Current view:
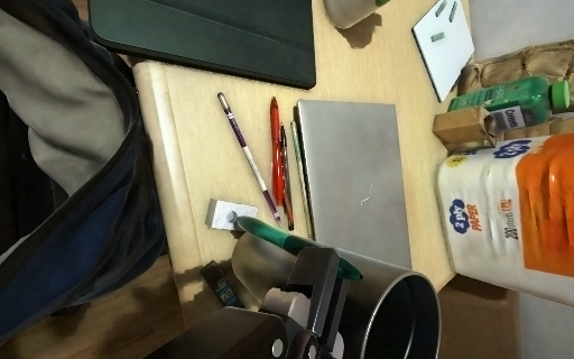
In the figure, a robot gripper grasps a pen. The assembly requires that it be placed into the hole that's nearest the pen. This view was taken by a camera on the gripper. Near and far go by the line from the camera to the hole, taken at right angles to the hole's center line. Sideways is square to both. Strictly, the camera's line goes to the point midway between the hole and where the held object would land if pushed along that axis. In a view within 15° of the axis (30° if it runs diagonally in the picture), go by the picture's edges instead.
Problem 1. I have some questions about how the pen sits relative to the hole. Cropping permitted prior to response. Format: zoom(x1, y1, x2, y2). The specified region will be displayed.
zoom(170, 160, 290, 280)
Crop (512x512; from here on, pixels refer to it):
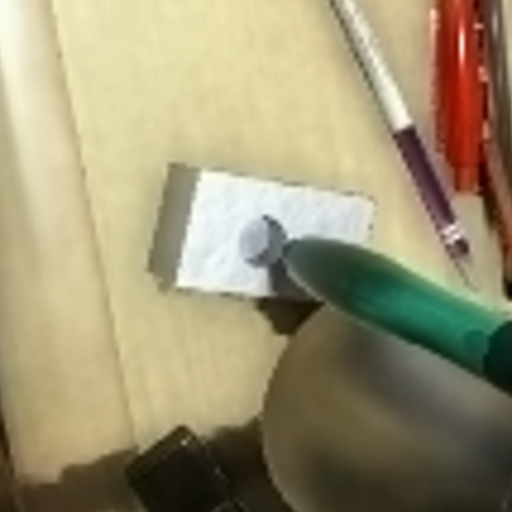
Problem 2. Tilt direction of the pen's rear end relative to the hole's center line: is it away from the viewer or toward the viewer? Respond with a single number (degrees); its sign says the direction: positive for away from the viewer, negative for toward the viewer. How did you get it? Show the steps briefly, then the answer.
If it were straight, the pen would be seen about 22° from end-on
It's seen about 25° from end-on
Its rear end leans 25 - 22 = 3° away from the viewer, so its leading end points toward the viewer
So: 3
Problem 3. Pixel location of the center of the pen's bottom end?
(293, 251)
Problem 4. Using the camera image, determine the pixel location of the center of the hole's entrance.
(262, 242)
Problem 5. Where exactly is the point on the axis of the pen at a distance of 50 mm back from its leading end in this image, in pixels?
(395, 300)
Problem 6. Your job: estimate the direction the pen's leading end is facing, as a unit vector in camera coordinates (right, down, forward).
[-0.56, -0.03, 0.83]
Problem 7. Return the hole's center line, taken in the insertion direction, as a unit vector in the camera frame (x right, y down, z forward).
[-0.54, 0.02, 0.84]
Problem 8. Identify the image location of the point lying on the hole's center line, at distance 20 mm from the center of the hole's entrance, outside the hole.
(291, 252)
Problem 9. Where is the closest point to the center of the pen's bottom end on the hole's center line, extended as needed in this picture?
(293, 253)
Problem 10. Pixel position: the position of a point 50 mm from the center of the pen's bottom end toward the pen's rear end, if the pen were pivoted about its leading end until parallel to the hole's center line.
(391, 287)
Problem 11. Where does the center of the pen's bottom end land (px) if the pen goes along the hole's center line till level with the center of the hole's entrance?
(263, 240)
